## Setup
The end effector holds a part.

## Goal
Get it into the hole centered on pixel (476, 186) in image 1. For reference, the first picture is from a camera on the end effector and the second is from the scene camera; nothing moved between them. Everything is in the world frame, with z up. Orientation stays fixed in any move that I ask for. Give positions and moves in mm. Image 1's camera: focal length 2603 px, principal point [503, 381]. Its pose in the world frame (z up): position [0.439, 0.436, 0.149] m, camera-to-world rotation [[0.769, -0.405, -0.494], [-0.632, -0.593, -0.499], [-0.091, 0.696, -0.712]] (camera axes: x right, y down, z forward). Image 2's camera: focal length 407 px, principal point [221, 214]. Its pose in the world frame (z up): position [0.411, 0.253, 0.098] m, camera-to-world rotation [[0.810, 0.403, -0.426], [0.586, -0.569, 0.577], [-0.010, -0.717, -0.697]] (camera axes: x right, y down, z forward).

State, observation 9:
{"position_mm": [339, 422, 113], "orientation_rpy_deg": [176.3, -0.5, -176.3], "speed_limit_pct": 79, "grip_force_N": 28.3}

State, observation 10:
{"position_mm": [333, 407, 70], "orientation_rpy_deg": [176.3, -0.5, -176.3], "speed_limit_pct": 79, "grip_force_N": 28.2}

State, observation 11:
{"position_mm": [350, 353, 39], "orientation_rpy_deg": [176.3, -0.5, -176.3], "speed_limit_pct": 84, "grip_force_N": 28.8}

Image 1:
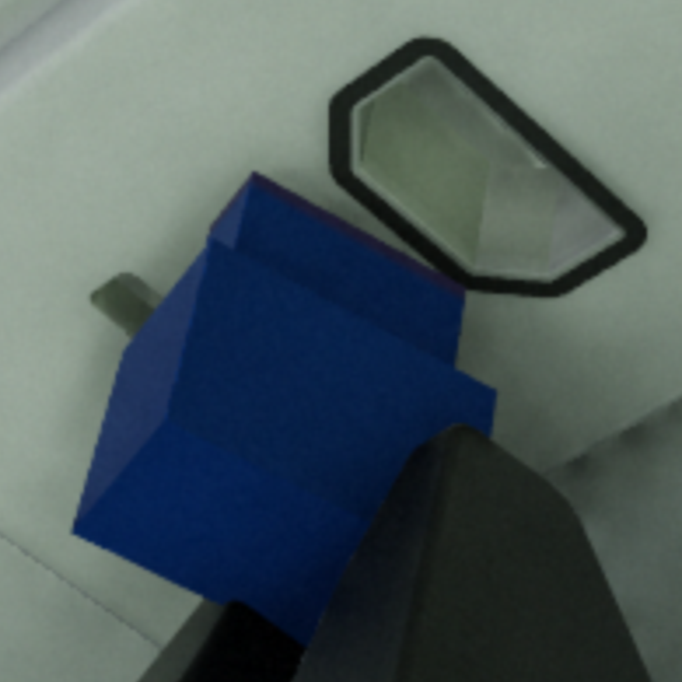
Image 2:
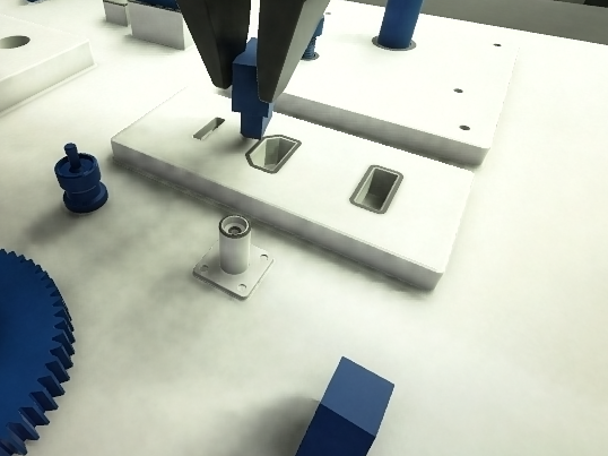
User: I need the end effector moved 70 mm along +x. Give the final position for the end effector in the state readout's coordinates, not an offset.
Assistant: [420, 353, 39]

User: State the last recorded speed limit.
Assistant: 84%
